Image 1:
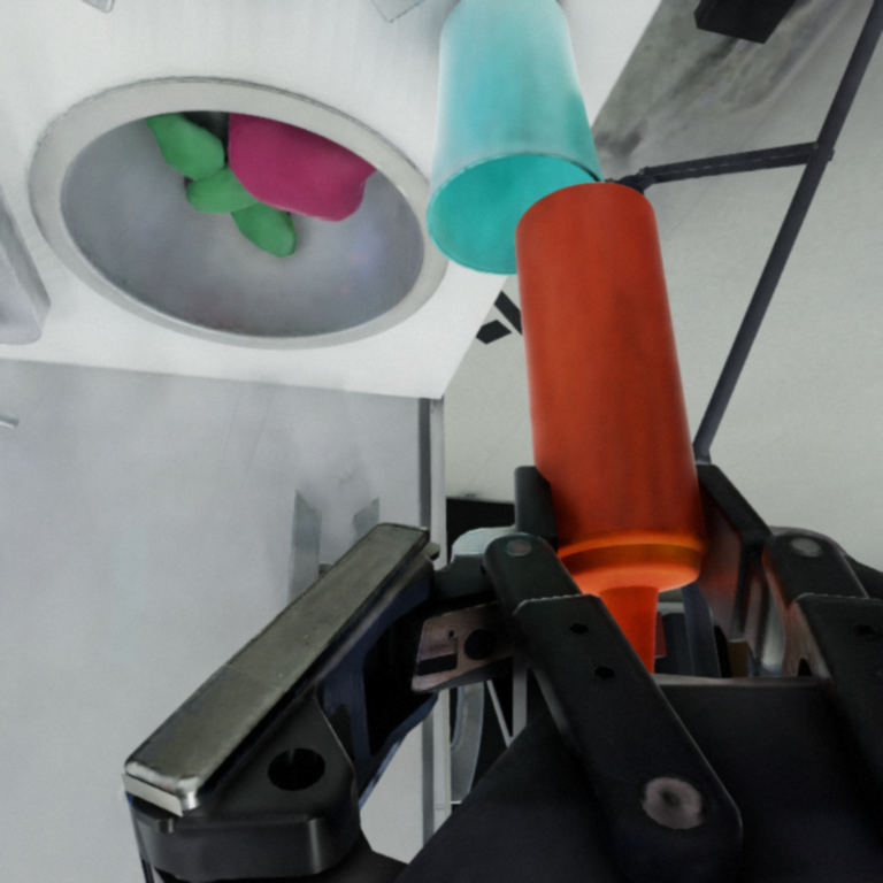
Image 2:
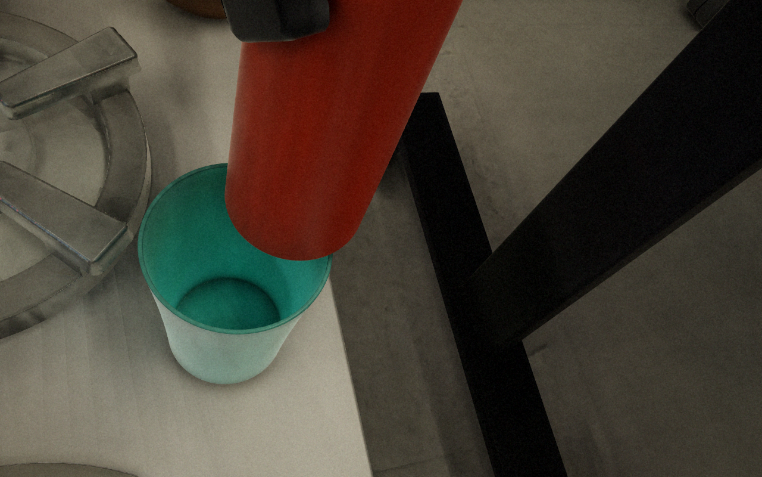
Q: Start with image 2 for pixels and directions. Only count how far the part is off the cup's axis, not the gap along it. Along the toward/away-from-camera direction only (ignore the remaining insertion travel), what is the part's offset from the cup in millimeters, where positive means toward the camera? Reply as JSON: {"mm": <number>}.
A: {"mm": -12}

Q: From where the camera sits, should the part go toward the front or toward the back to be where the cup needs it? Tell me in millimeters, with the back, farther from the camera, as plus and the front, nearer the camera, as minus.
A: -12 mm

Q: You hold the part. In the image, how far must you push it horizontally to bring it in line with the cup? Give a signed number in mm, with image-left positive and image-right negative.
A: +12 mm

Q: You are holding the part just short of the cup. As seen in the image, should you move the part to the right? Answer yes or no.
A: No
